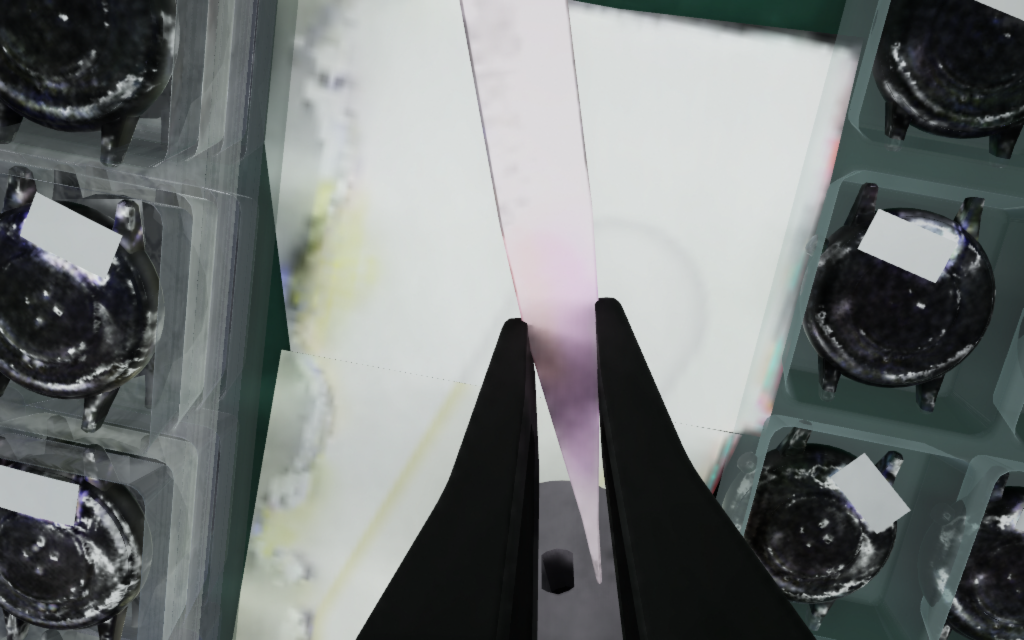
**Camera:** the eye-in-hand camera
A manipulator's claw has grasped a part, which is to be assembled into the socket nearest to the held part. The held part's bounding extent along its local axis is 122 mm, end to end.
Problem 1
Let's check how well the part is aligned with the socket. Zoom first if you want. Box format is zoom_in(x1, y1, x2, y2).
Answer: zoom_in(520, 450, 710, 640)
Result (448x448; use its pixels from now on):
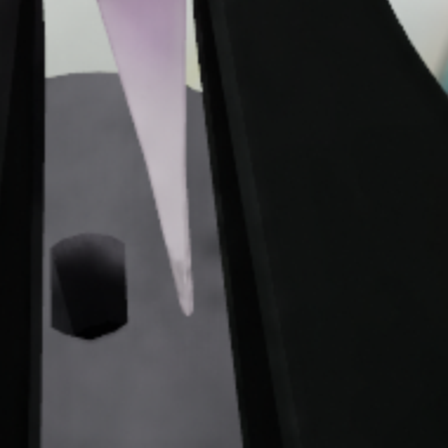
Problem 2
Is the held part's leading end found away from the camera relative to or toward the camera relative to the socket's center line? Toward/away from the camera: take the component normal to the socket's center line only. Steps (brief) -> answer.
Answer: Leading end at [186, 284], socket at [88, 285]
Gap along the axis ≈ 2.0 mm
Pushed straight in, it lands at [187, 294]
Its miss has a component of 28.6 px toward the camera
Scale that way ≈ 10.75 px/mm
Offset = 28.6 / 10.75 = 2.7 mm
Answer: Toward
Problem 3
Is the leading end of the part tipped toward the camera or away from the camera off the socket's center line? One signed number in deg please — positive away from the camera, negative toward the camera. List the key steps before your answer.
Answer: Leading end at [186, 284]
30 mm back along its center line: [155, 80]
If it were straight, that would be at [156, 102]
The difference has a component of 21.9 px away from the camera
At about 11.58 px/mm, that's 21.9 / 11.58 = 1.9 mm
Its rear end leans asin(1.9 / 30) = 4° that way, so its leading end points toward the camera
Answer: -4
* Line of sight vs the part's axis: 30 degrees
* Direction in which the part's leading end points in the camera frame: [0.15, 0.73, 0.67]
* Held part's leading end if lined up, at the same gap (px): [85, 274]
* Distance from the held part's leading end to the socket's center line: 8.8 mm
